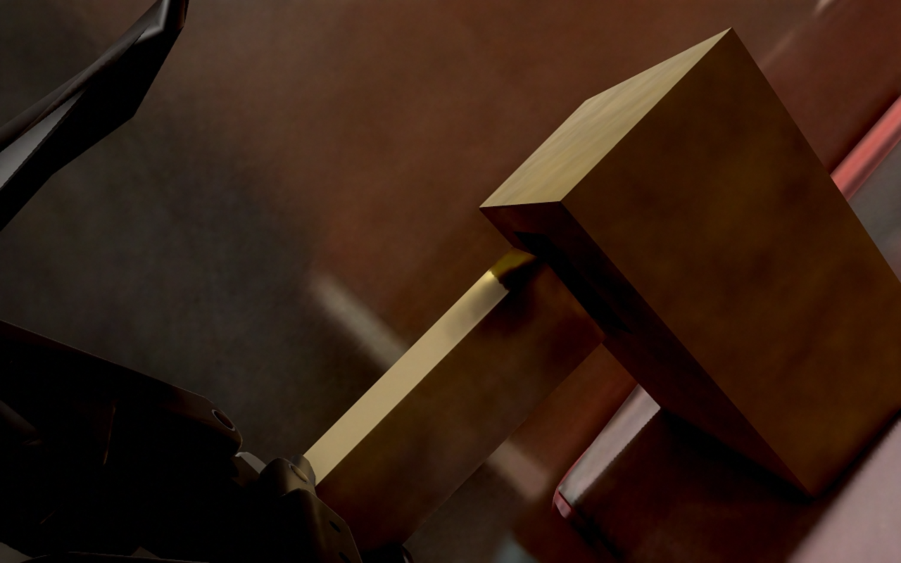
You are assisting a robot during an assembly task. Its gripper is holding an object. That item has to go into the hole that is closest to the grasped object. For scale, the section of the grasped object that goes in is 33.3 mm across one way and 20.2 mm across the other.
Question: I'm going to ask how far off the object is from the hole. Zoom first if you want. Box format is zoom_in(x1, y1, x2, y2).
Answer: zoom_in(230, 113, 680, 563)
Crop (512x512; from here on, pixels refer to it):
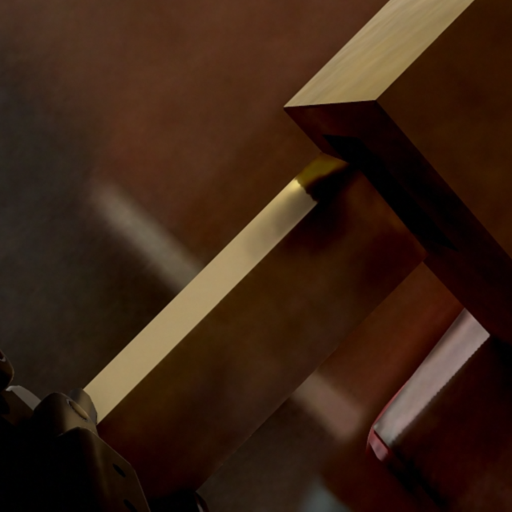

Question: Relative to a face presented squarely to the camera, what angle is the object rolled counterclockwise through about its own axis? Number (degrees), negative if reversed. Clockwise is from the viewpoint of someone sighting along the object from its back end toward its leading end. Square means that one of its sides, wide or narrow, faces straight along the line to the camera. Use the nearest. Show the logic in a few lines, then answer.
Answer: Across its leading end, its midline runs from (337,157) to (409,242)
Square to the camera, that would run from (329,158) to (422,247)
So it's rolled about 31° clockwise
So: -31

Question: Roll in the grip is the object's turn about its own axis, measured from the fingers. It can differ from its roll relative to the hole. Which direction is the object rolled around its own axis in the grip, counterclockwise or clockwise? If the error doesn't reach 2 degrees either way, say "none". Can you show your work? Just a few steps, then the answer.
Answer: Across its leading end, its midline runs from (337,157) to (409,242)
Square in the fingers, that would run from (331,156) to (417,246)
So it's rolled about 17° clockwise
So: Clockwise

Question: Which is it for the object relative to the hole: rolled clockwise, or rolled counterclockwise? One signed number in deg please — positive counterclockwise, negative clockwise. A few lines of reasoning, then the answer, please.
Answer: Across its leading end, its midline runs from (337,157) to (409,242)
Matched to the hole, that would run from (334,156) to (413,244)
So it's rolled about 7° clockwise
So: -7

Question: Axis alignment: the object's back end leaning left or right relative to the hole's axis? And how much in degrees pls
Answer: 1 degree left

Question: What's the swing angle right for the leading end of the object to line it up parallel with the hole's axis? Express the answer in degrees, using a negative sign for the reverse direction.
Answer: -1

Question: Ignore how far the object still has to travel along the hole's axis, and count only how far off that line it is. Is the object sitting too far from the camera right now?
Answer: Yes

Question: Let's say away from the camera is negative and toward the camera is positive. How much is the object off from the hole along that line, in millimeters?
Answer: -4.4 mm

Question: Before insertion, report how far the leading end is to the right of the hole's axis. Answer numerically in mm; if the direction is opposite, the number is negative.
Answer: -0.1
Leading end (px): (374,201)
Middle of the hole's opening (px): (386,190)
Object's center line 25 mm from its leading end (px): (307,269)
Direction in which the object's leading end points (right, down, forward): [0.71, -0.70, 0.04]
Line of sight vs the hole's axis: 77 degrees
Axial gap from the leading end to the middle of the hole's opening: 3.4 mm
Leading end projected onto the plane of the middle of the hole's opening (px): (383,192)
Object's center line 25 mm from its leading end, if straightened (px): (308,270)
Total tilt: 1 degree
